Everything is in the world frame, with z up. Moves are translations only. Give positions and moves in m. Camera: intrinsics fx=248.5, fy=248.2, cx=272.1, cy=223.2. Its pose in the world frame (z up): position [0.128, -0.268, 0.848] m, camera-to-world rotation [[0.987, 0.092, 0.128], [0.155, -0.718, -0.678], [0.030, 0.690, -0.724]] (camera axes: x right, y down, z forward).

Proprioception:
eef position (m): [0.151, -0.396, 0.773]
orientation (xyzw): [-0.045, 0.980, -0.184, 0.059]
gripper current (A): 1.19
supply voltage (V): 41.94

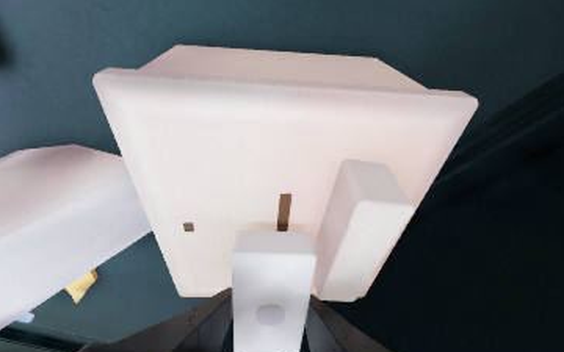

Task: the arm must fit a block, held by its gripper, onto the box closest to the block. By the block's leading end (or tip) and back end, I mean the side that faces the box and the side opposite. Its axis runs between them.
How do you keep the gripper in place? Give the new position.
[0.151, -0.396, 0.773]
